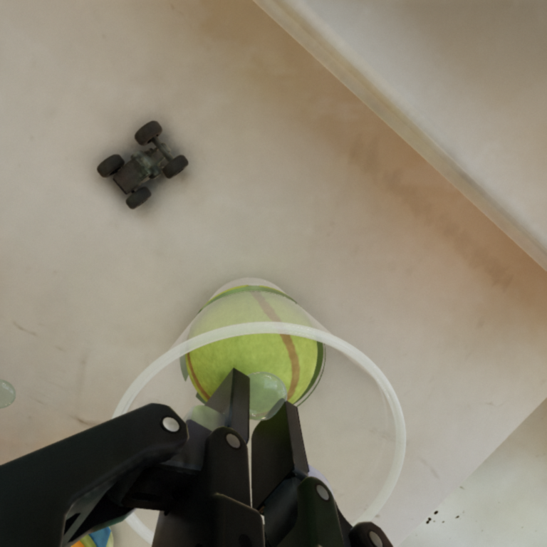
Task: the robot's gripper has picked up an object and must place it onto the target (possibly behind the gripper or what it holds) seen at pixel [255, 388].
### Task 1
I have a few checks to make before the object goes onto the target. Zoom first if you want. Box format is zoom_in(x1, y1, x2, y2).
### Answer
zoom_in(190, 340, 290, 440)
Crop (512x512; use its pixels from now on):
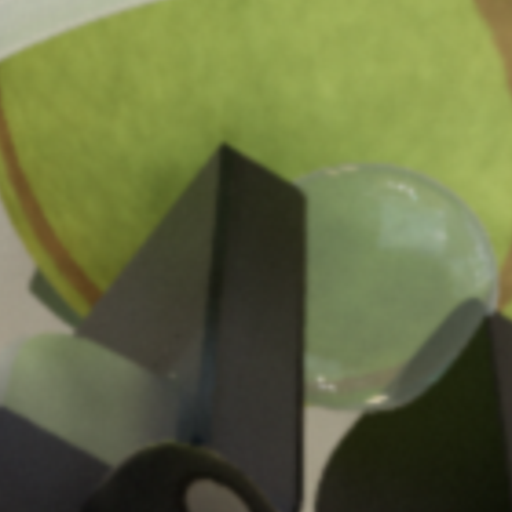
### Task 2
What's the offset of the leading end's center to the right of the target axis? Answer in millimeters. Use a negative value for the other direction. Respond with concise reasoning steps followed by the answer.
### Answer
Leading end at (361, 266), target at (335, 247)
Gap along the axis ≈ 5.9 mm
Pushed straight on, it lands at (356, 222)
Its miss has a component of 23.6 px to the right
Scale that way ≈ 12.4 px/mm
Offset = 23.6 / 12.4 = 1.9 mm
Answer: 1.9
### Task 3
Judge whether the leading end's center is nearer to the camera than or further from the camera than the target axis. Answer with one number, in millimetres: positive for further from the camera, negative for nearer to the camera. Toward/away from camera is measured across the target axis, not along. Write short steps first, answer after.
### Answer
Leading end at (361, 266), target at (335, 247)
Gap along the axis ≈ 5.9 mm
Pushed straight on, it lands at (356, 222)
Its miss has a component of 21.8 px nearer to the camera
Scale that way ≈ 10.57 px/mm
Offset = 21.8 / 10.57 = 2.1 mm
Answer: -2.1
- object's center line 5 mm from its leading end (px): (363, 303)
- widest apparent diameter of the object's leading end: 257 px
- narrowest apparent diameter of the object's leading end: 221 px
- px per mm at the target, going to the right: 12.4
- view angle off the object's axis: 33°
